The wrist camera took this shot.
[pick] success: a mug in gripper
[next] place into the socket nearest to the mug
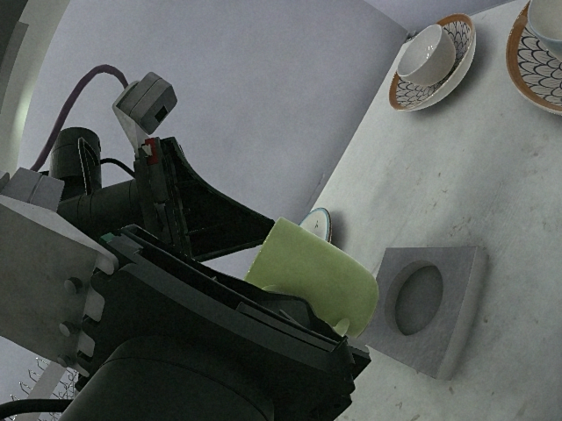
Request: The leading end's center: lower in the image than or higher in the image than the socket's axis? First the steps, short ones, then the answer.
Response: Leading end at [361, 313], socket at [411, 297]
Gap along the axis ≈ 42.1 mm
Pushed straight in, it lands at [393, 323]
Its miss has a component of 31.3 px toward the bottom of the picture
Scale that way ≈ 1.06 px/mm
Offset = 31.3 / 1.06 = 29.5 mm
=> Lower
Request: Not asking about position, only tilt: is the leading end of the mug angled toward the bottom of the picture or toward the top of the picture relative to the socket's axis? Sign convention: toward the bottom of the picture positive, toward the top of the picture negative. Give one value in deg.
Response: +5
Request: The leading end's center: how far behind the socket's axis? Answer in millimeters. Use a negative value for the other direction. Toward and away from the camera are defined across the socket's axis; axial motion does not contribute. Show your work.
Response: Leading end at [361, 313], socket at [411, 297]
Gap along the axis ≈ 42.1 mm
Pushed straight in, it lands at [393, 323]
Its miss has a component of 6.6 px away from the viewer
Scale that way ≈ 0.71 px/mm
Offset = 6.6 / 0.71 = 9.3 mm
=> +9.3
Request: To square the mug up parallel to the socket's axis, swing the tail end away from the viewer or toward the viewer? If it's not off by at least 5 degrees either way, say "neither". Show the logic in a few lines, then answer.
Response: If it were straight, the mug would be seen about 54° from end-on
It's seen about 68° from end-on
Its tail end leans 68 - 54 = 14° away from the viewer, so its leading end points toward the viewer
=> Toward
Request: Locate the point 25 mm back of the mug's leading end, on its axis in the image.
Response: [337, 301]
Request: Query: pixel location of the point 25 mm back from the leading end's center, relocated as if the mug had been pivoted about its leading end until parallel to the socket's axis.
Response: [338, 305]
